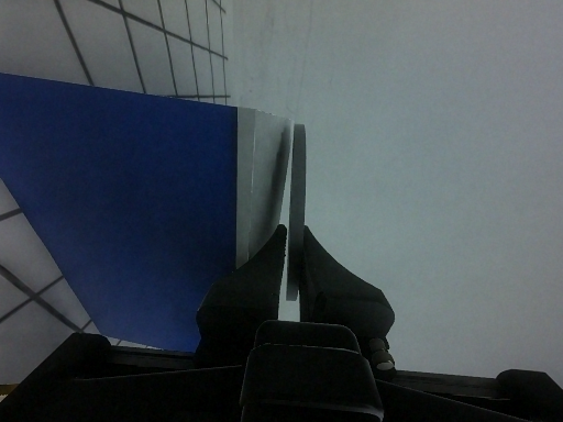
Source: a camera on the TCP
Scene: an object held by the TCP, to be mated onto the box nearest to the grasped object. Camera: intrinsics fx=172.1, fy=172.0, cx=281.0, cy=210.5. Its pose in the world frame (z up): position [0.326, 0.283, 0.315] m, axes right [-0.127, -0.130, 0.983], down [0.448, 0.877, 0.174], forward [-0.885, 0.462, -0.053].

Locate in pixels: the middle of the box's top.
(274, 217)
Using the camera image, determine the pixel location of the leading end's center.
(289, 211)
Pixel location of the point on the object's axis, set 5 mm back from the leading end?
(295, 212)
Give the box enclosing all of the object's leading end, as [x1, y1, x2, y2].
[286, 124, 294, 300]
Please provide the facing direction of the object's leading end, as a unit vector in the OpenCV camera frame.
[-1.00, -0.05, 0.04]
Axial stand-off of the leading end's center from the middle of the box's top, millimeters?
14.1 mm
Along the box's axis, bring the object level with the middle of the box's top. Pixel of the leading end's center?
(275, 209)
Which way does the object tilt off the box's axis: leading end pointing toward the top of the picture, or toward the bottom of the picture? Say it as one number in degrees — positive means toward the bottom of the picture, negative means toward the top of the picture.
+7
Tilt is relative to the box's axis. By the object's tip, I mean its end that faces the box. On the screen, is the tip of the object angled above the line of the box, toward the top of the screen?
No
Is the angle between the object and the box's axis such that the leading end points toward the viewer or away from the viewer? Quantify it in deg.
Toward, 1°
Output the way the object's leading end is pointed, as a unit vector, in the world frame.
[0.07, 0.11, -0.99]
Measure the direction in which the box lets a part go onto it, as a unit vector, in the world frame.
[0.00, 0.00, -1.00]
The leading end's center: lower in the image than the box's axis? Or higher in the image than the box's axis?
Higher
